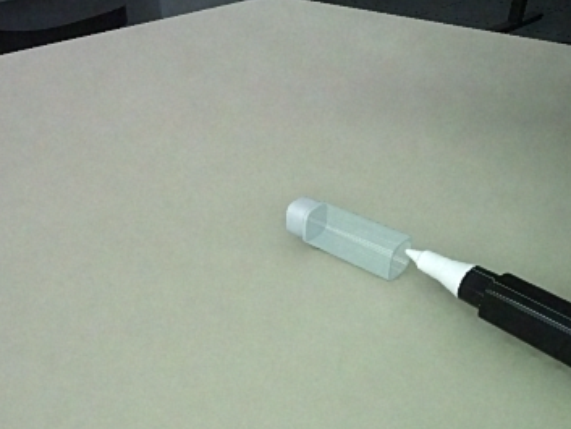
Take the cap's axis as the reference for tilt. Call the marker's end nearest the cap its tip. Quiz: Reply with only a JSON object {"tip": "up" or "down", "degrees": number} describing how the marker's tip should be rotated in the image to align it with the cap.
{"tip": "down", "degrees": 4}

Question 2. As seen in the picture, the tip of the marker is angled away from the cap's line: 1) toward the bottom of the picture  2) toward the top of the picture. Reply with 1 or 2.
2

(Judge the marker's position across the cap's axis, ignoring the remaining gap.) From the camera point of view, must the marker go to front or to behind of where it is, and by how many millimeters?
To behind, 3.2 mm

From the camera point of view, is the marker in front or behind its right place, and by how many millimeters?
In front, 3.2 mm

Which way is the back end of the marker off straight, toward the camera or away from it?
Toward the camera, by 7°.

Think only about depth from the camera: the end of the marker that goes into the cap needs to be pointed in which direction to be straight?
Toward the camera

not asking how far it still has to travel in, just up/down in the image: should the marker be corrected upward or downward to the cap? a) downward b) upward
a

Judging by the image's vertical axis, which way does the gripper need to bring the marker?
Down

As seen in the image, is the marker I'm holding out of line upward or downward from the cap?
upward
